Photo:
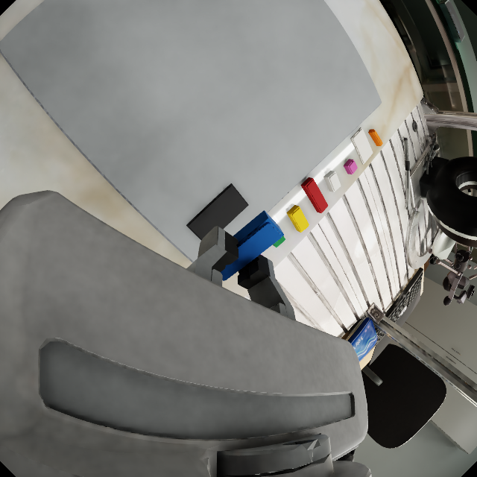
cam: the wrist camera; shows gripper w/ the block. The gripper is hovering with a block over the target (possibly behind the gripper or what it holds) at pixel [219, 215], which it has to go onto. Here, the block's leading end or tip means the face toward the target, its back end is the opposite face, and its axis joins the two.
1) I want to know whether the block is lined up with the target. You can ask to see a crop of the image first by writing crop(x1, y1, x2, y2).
crop(110, 160, 300, 350)
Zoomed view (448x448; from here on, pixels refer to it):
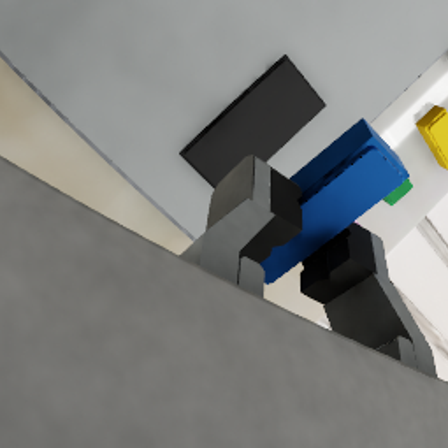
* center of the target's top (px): (256, 129)
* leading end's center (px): (309, 195)
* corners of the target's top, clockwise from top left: (182, 154), (287, 57), (326, 106), (227, 199)
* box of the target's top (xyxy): [182, 57, 326, 199]
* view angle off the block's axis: 36 degrees
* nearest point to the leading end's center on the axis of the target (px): (361, 213)
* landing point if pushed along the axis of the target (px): (221, 115)
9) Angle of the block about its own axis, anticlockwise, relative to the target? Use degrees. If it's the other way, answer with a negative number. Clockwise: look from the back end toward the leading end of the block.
6
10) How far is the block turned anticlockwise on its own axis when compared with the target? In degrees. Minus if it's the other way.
6
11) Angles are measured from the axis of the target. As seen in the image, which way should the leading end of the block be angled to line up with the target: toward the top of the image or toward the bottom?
bottom
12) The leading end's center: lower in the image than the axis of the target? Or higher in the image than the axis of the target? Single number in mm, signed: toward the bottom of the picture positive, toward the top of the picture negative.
-7.8
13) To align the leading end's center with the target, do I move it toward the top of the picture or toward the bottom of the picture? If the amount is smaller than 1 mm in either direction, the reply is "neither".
down
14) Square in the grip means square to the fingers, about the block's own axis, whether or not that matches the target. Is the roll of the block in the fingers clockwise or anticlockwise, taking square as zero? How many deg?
clockwise, 8 degrees
